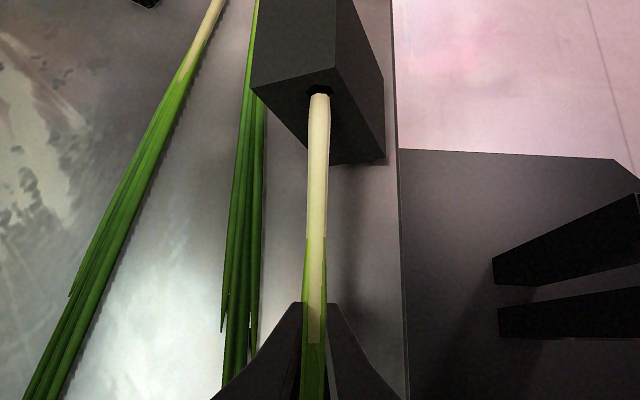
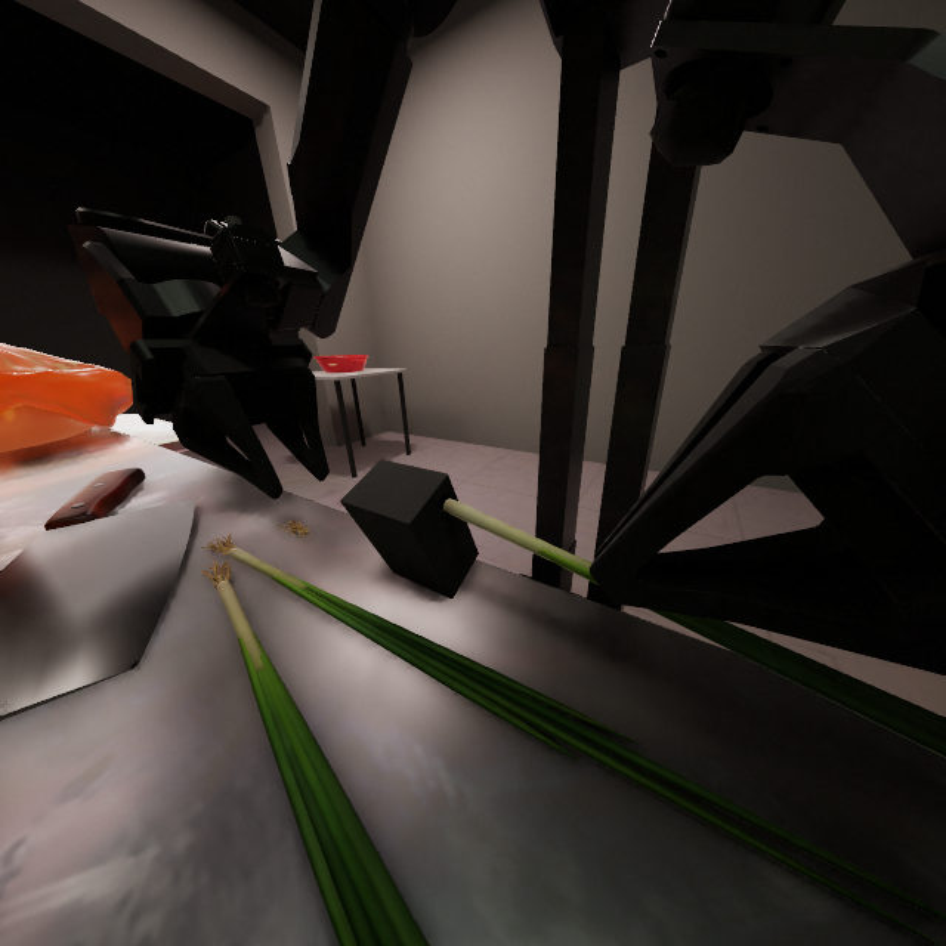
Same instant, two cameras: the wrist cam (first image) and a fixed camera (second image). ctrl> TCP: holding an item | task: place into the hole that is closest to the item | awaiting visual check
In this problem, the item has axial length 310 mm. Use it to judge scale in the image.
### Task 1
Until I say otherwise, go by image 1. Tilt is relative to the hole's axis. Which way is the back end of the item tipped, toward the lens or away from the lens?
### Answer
Away from the lens
